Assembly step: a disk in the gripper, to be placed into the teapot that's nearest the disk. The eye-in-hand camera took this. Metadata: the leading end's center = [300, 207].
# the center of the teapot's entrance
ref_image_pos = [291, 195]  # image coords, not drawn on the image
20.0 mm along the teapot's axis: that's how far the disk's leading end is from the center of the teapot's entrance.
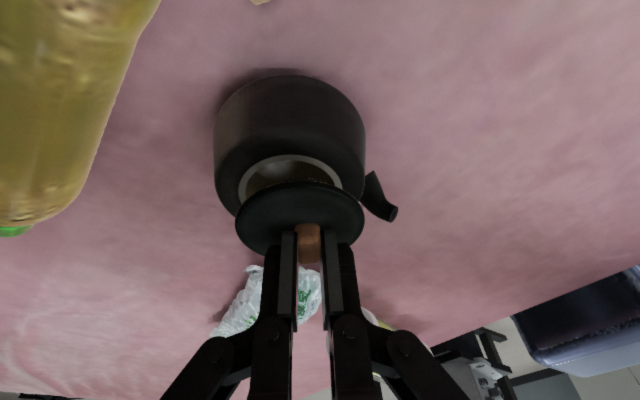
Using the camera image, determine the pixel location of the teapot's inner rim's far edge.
[292, 224]

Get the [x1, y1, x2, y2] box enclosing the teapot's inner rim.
[245, 160, 335, 224]

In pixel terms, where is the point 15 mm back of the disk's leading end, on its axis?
[300, 232]

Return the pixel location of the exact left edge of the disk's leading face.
[256, 208]

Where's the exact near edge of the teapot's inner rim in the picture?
[290, 160]

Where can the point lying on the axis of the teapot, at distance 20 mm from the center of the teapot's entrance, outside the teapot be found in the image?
[291, 223]

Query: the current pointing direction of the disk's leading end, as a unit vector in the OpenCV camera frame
[-0.07, -0.76, 0.65]

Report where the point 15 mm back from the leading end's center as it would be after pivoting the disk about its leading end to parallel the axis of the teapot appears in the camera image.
[300, 231]

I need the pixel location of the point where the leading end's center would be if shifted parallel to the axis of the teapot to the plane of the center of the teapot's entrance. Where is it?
[299, 179]

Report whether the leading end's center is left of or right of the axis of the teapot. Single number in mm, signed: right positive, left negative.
4.6

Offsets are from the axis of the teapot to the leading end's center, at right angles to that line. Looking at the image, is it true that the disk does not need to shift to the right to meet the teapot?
Yes

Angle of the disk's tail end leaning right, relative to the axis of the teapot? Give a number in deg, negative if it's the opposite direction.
0

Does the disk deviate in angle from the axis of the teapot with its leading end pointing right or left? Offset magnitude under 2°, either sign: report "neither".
neither

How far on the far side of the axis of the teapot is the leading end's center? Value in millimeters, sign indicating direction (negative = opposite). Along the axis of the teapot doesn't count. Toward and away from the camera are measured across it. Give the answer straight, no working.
-12.0

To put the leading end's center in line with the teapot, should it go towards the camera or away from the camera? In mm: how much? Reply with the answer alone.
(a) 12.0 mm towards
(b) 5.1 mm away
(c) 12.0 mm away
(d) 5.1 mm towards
c
